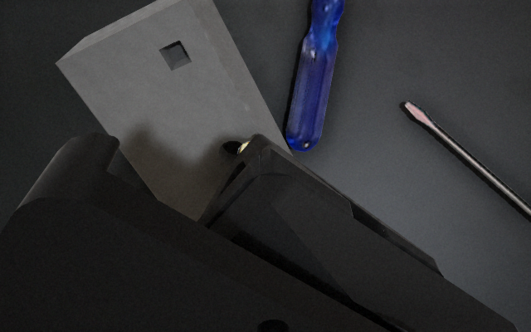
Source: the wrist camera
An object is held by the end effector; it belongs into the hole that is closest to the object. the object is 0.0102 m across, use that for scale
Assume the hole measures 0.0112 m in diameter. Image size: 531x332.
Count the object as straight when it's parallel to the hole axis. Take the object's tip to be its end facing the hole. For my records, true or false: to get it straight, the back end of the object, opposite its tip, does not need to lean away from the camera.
False

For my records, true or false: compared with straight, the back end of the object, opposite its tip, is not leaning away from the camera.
True

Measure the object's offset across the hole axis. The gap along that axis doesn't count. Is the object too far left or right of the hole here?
right

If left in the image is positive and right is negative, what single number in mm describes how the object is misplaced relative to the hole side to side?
-5.9 mm

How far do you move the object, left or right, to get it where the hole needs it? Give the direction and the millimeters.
5.9 mm left

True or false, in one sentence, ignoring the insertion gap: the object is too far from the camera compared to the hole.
False, it is not too far from the camera.

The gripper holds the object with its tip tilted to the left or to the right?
The tip is tilted to the left.

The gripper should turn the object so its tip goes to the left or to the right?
So the tip goes to the right.

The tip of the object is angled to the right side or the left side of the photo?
It is angled to the left side.
